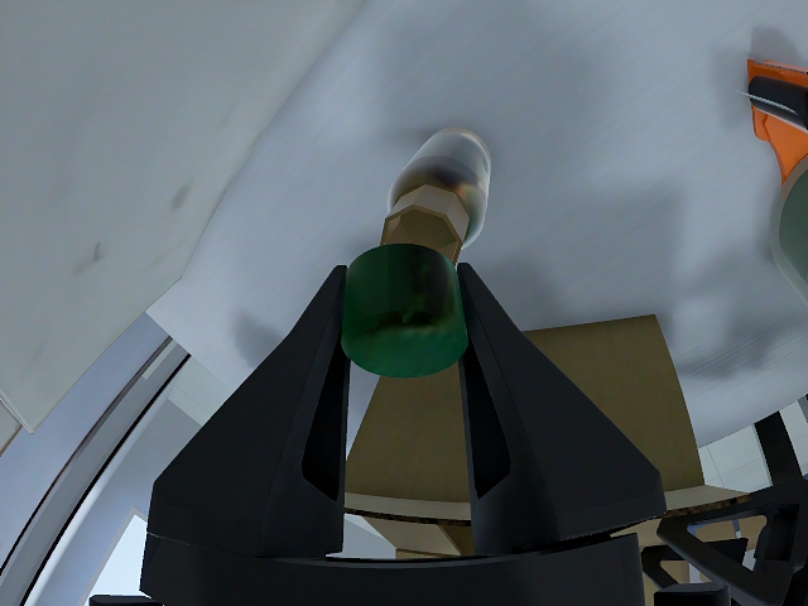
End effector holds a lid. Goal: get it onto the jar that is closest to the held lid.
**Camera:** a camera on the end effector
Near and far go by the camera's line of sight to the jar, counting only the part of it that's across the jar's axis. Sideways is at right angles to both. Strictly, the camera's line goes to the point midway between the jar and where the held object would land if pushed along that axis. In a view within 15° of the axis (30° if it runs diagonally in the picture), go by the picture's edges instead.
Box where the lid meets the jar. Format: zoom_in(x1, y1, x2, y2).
zoom_in(310, 180, 550, 420)
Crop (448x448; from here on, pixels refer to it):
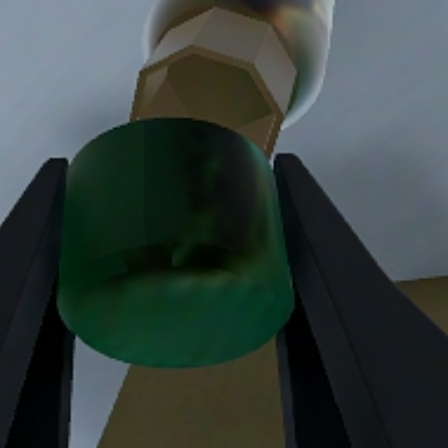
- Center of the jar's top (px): (204, 120)
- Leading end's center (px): (170, 191)
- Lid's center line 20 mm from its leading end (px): (173, 304)
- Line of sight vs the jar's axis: 31°
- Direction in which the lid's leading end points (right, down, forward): [-0.02, -0.80, 0.60]
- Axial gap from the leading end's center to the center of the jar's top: 16 mm
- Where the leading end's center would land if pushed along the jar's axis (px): (194, 139)

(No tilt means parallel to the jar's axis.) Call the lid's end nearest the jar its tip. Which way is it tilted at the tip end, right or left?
left

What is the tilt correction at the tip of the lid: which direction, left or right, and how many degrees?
Right, 20°

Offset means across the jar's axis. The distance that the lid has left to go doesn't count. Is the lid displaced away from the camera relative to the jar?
Yes

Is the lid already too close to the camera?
No

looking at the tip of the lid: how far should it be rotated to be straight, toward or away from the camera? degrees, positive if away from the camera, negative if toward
+9°
